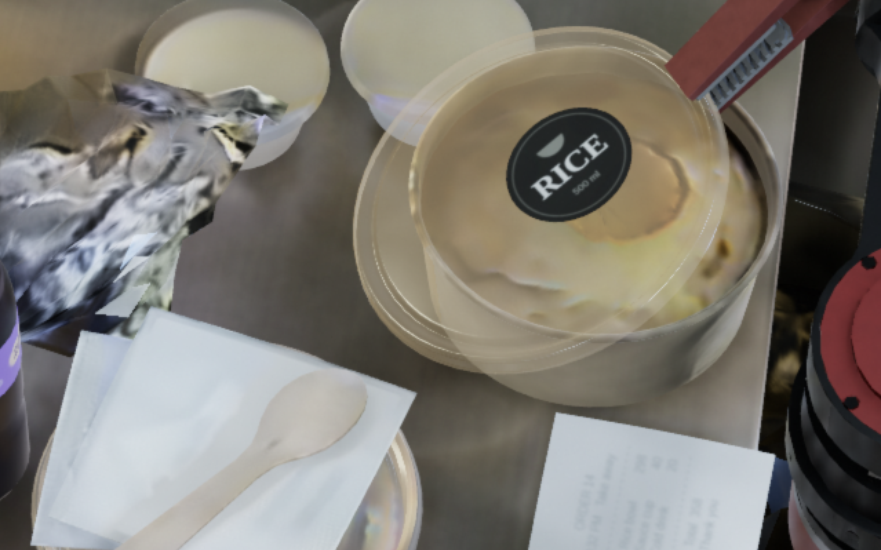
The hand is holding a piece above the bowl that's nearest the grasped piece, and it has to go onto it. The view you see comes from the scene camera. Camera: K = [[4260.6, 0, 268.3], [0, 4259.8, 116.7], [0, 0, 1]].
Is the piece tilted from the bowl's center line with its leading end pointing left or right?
Right
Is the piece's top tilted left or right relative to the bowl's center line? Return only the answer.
Left
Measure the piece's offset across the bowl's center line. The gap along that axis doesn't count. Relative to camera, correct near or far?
Far
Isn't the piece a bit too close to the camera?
Yes
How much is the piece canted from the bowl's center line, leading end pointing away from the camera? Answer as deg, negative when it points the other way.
6
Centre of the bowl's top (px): (595, 187)
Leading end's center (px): (539, 198)
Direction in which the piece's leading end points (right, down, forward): [0.39, 0.52, 0.76]
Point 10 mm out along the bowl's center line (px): (596, 172)
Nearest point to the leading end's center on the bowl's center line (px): (601, 122)
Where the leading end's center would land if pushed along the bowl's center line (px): (534, 263)
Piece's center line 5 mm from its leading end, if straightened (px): (539, 190)
